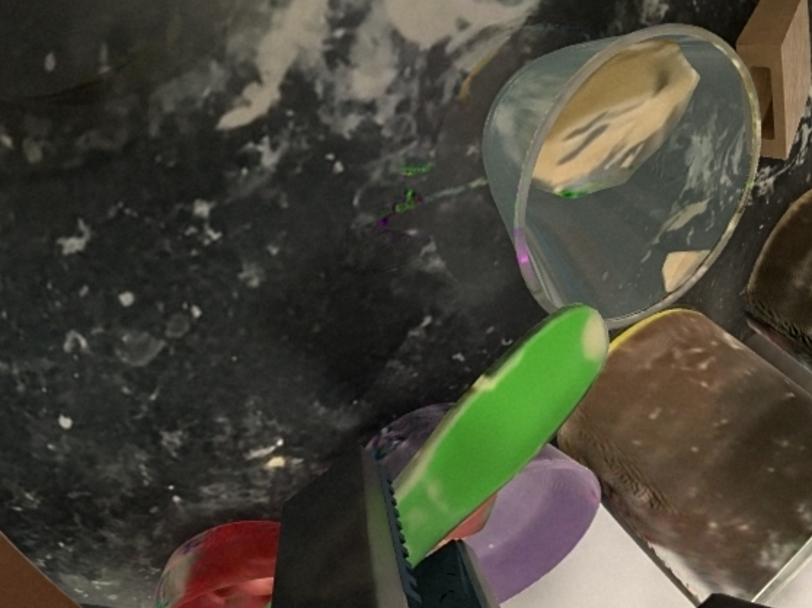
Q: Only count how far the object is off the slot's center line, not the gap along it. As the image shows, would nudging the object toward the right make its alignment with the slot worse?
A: No
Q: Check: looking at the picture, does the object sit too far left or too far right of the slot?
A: Too far left
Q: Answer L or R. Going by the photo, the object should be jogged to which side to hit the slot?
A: R
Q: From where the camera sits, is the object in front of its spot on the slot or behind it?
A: in front
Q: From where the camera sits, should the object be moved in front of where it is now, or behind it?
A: behind
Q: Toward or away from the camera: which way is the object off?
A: Toward the camera
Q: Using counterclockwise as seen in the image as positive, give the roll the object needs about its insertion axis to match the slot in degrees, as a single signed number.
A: -11
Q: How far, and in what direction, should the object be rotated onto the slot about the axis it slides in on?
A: 11 degrees clockwise
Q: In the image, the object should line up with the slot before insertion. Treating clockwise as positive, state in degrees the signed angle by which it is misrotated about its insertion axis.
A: -11°
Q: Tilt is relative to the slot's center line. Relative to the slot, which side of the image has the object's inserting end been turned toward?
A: Right
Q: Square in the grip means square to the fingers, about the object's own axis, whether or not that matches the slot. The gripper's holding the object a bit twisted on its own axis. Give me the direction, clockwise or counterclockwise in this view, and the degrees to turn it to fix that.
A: Counterclockwise, 13°
